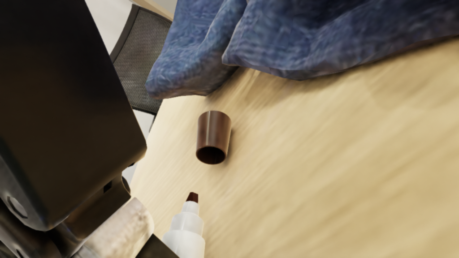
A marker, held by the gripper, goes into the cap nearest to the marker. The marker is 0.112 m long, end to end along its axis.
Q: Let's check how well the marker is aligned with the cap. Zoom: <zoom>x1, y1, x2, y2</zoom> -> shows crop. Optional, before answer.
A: <zoom>120, 88, 290, 258</zoom>
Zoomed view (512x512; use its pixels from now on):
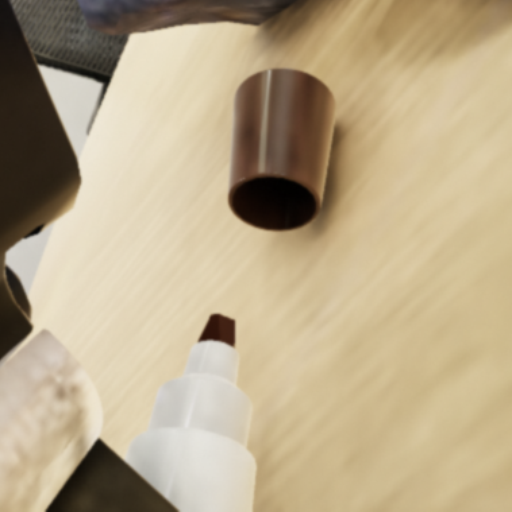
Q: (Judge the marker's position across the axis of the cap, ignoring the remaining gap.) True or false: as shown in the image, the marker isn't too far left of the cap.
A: False
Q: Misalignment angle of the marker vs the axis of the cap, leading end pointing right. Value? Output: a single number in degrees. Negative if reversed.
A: 3
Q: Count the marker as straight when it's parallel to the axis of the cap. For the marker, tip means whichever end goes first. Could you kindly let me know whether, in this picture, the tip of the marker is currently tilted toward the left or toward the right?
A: The tip is tilted toward the right.
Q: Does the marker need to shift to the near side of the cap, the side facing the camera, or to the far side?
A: far
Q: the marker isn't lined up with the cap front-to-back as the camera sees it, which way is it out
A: forward, toward the camera
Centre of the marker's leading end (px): [225, 313]
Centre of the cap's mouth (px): [274, 204]
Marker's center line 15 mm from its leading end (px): [204, 414]
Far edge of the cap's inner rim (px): [270, 229]
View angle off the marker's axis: 59 degrees
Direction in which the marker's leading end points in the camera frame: [0.09, -0.69, 0.71]
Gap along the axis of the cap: 22.5 mm
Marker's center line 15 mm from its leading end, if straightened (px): [210, 416]
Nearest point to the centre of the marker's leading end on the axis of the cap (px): [260, 326]
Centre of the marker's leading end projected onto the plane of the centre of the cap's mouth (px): [243, 191]
